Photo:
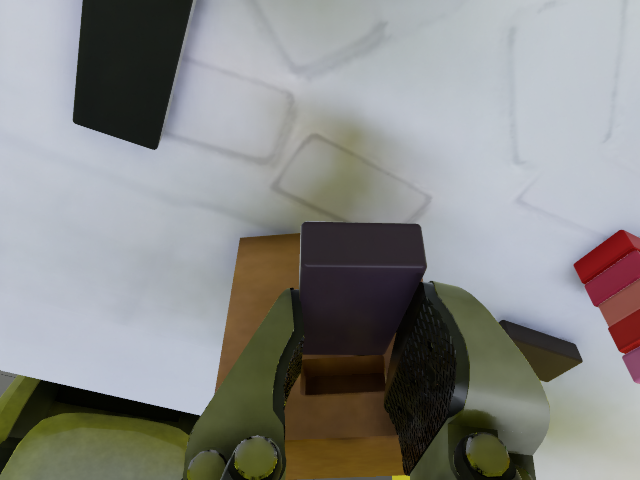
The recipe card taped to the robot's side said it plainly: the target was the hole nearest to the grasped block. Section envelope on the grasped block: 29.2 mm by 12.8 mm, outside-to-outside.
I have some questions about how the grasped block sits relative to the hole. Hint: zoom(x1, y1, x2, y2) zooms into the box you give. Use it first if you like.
zoom(120, 90, 480, 450)
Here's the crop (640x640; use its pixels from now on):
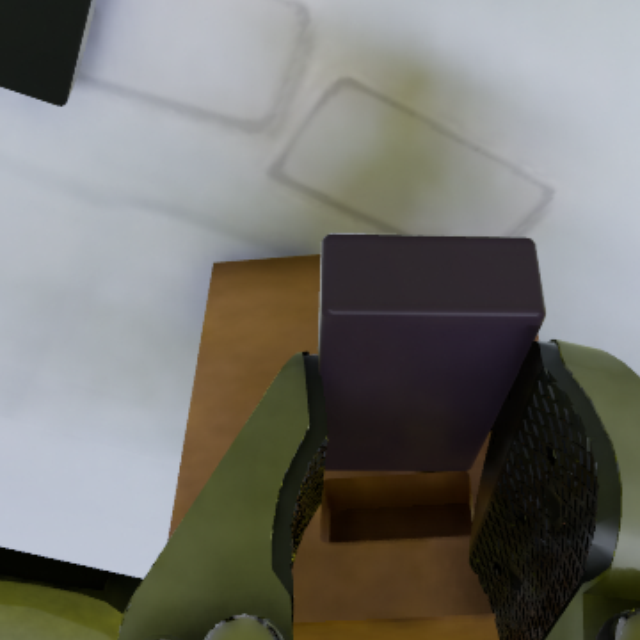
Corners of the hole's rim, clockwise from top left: [321, 479], [469, 470], [476, 535], [319, 543]
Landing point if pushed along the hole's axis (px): [399, 488]
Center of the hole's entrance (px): [396, 506]

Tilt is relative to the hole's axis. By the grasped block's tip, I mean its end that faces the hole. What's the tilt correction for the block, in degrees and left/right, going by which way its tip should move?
8° right

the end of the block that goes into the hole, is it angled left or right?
left

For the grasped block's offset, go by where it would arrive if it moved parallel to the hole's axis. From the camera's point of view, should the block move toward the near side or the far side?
Toward the near side.

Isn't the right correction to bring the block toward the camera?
Yes

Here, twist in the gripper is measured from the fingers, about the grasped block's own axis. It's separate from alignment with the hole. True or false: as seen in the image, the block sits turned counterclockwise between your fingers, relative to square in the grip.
True

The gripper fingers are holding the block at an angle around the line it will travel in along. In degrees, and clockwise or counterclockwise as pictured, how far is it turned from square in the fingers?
2 degrees, counterclockwise
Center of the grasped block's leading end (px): [392, 440]

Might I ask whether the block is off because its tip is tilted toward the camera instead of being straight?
No

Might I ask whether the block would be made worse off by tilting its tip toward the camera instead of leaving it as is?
No
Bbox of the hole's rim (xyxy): [319, 470, 476, 543]
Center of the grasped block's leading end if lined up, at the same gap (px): [389, 458]
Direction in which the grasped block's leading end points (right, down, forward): [-0.05, 0.54, 0.84]
